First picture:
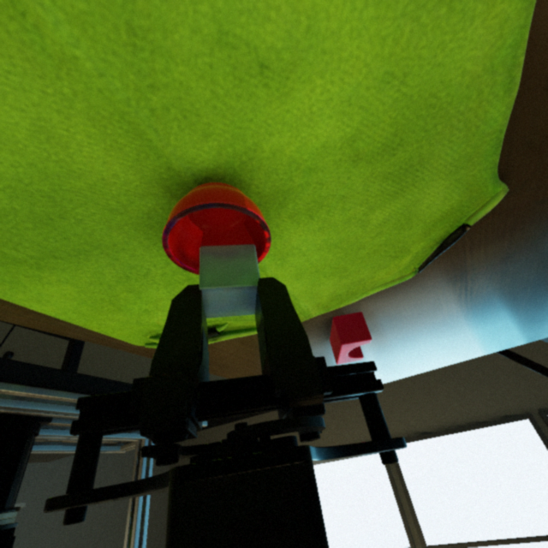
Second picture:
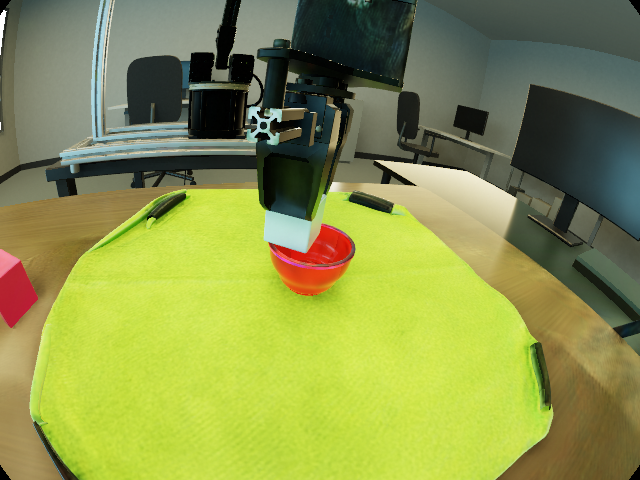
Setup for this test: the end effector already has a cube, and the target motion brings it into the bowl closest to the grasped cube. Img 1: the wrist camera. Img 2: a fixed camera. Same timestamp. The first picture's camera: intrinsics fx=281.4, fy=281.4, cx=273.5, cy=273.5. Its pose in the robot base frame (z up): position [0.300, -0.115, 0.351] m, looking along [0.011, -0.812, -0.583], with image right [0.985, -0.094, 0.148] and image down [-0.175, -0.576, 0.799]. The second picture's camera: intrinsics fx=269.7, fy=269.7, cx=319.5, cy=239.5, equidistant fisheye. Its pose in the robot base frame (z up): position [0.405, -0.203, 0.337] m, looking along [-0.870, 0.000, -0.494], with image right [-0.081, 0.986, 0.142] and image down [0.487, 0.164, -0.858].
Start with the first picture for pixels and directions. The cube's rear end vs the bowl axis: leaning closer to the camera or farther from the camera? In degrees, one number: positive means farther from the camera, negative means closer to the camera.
-1.5
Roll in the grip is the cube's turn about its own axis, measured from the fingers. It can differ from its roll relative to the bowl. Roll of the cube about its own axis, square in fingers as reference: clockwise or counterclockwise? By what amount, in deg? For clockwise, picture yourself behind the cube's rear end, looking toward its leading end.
0.9° clockwise
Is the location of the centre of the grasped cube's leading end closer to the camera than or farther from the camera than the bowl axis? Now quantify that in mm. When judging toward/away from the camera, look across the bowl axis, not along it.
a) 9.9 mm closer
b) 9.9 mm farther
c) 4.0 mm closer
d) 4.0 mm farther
b
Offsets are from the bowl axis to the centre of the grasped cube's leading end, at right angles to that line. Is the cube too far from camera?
Yes
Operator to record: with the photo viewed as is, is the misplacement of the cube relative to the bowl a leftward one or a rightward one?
Rightward
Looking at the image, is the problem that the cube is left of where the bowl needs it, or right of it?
It's right of it.
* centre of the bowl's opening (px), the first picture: (218, 245)
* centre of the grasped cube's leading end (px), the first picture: (228, 261)
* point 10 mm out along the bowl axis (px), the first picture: (219, 263)
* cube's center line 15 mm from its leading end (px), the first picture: (230, 286)
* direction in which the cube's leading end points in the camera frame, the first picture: [-0.15, -0.78, 0.60]
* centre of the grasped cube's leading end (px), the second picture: (292, 237)
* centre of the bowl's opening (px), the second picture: (312, 240)
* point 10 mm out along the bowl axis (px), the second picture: (314, 223)
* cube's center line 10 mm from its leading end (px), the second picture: (295, 220)
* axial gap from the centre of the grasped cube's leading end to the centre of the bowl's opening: 1.0 mm
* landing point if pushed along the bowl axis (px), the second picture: (292, 238)
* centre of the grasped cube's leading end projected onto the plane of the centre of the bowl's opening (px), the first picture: (228, 259)
